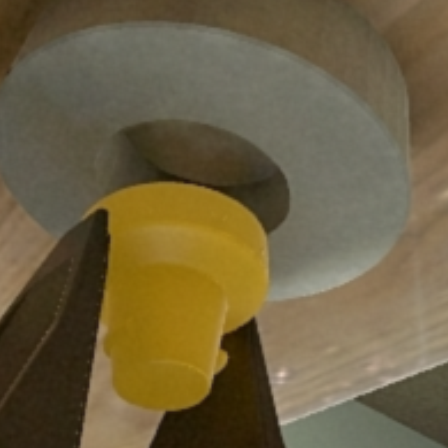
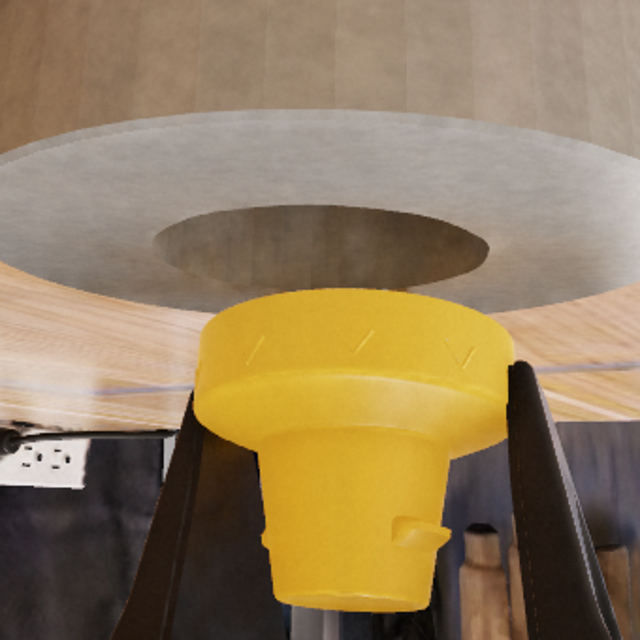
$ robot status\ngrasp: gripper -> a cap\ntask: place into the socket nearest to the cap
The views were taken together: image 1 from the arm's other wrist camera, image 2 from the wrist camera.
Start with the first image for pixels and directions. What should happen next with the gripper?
Tilt the cap's rear end 8° left and 6° away from the camera, pivoting on its leading end. Move the cap 6 mm toward the camera. Then guide it straight in.
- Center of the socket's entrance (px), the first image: (191, 188)
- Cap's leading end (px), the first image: (172, 247)
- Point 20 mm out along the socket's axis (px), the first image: (171, 268)
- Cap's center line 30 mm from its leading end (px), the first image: (161, 384)
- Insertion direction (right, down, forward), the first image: [0.18, -0.65, 0.74]
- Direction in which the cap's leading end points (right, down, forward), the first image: [0.02, -0.60, 0.80]
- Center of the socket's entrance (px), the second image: (319, 255)
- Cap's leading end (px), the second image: (354, 348)
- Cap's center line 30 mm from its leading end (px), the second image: (351, 598)
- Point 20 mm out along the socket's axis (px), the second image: (316, 412)
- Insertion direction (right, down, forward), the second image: [0.04, -0.95, 0.32]
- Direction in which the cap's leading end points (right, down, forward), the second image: [0.06, -0.87, 0.48]
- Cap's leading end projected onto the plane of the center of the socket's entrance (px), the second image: (354, 264)
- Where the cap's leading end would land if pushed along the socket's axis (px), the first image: (183, 204)
